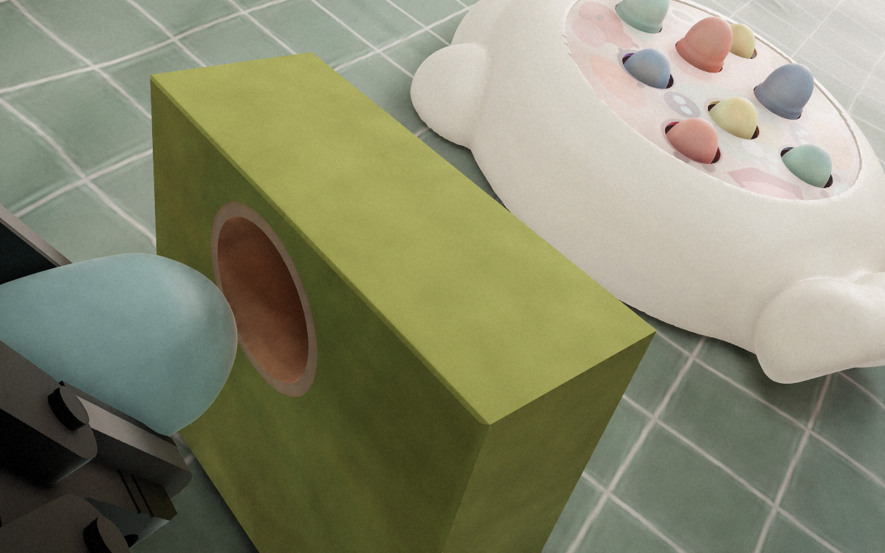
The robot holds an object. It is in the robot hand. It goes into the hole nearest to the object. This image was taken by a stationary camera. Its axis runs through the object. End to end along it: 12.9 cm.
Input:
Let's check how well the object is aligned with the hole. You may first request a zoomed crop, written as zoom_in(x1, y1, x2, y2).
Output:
zoom_in(0, 100, 380, 480)
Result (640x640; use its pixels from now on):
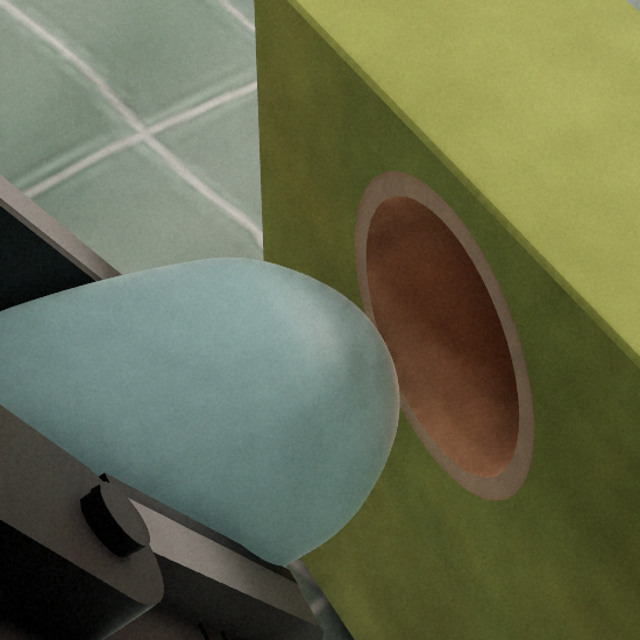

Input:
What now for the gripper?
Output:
Move the object 2.6 mm away from the viewer. Then push it straight in.

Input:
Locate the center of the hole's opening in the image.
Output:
(437, 338)

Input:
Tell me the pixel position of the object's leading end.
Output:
(383, 358)

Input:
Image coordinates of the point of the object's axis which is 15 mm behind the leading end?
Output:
(241, 409)

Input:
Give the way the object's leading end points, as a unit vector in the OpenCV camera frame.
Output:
[0.76, -0.30, 0.58]

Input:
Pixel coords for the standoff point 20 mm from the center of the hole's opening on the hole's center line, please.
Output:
(258, 401)

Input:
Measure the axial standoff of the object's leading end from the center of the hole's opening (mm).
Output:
7.4

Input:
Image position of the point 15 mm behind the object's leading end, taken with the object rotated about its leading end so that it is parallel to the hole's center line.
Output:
(241, 408)

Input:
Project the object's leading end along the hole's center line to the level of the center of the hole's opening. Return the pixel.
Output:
(447, 336)
